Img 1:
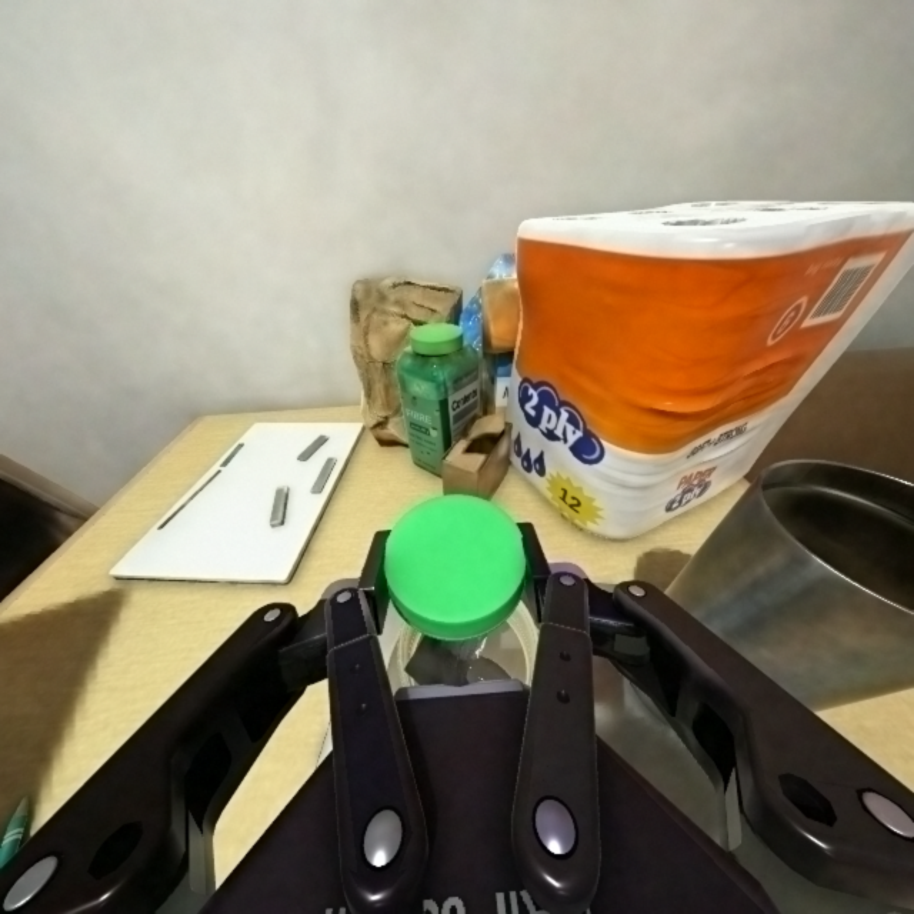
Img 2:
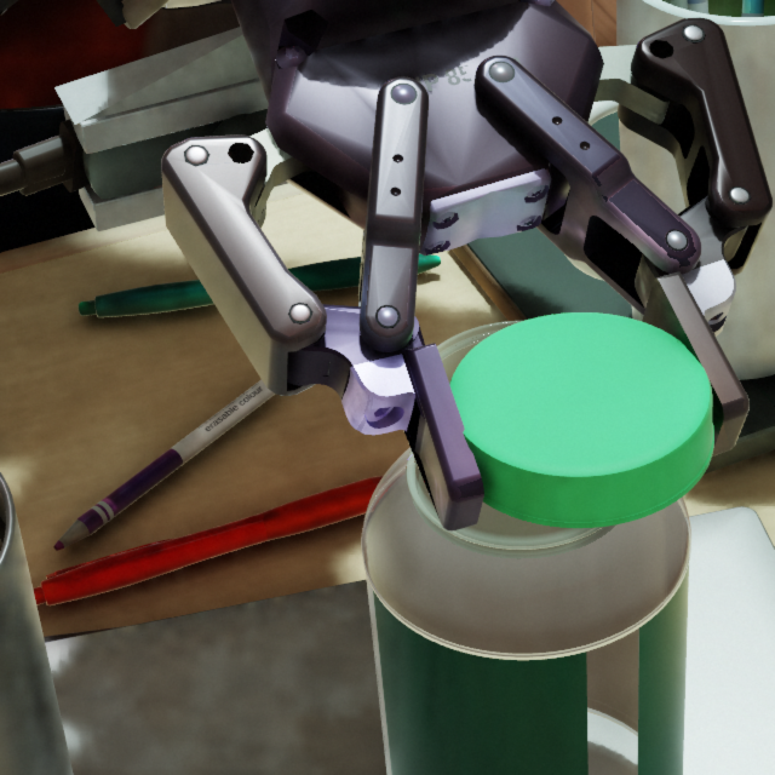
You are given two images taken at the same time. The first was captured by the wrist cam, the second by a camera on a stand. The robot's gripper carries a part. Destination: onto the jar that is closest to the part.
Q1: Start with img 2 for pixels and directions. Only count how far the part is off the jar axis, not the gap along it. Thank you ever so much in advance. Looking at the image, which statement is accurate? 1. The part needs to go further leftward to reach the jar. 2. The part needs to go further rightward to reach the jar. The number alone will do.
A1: 1
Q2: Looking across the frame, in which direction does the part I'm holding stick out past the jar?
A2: To the right.
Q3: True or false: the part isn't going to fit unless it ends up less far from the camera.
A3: False
